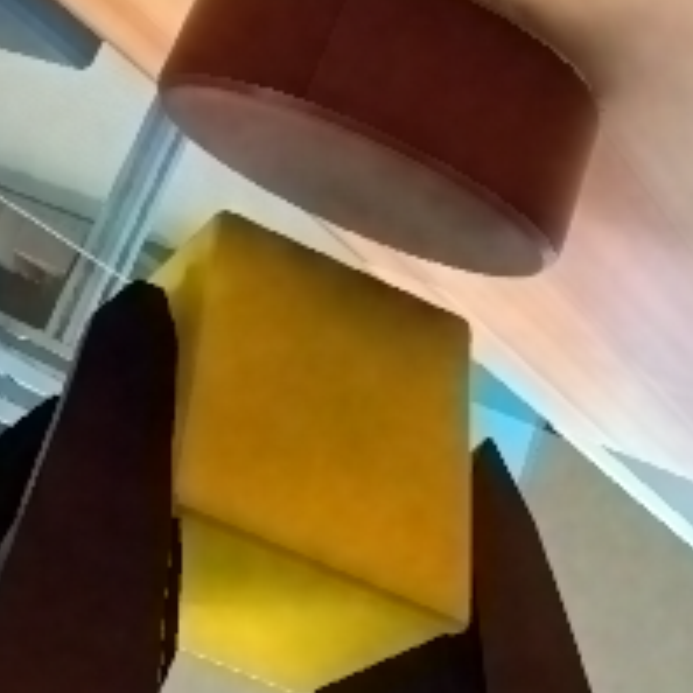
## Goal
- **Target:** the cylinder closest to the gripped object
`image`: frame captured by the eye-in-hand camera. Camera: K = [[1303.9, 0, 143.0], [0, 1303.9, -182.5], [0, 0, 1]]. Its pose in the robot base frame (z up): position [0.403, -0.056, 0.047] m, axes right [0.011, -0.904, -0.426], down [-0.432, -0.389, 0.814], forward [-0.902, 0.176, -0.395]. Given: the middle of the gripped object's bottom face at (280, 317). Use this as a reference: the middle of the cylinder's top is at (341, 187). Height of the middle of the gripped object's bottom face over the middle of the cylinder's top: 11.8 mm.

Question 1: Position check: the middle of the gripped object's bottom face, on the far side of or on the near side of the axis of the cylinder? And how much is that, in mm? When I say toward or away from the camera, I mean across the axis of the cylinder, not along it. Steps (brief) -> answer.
Leading end at (280, 317), cylinder at (341, 187)
Gap along the axis ≈ 11.8 mm
Pushed straight on, it lands at (321, 215)
Its miss has a component of 33.9 px to the far side
Scale that way ≈ 2.0 px/mm
Offset = 33.9 / 2.0 = 17.0 mm
So: 17.0 mm to the far side
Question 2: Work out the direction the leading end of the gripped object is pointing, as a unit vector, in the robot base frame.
[-0.41, 0.20, -0.89]
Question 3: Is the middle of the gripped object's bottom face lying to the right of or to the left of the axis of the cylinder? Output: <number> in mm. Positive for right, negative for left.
-0.9
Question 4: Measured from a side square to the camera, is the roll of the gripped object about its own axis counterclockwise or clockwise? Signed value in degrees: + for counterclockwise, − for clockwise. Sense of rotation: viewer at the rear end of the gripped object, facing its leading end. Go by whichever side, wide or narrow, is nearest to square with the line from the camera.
-26
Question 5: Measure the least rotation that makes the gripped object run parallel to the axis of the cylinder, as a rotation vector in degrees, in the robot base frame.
[-12, -24, 0]
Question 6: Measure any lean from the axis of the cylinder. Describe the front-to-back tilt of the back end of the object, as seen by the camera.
Leaning toward the camera
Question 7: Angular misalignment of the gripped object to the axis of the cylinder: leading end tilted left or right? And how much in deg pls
13 deg left
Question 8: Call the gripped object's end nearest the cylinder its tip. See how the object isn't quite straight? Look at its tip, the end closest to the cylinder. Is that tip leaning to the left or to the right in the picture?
Left
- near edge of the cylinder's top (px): (362, 136)
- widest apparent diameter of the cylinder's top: 437 px
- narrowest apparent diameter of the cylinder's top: 95 px
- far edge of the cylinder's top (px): (326, 225)
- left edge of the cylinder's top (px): (151, 101)
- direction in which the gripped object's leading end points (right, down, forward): [0.19, -0.63, 0.76]
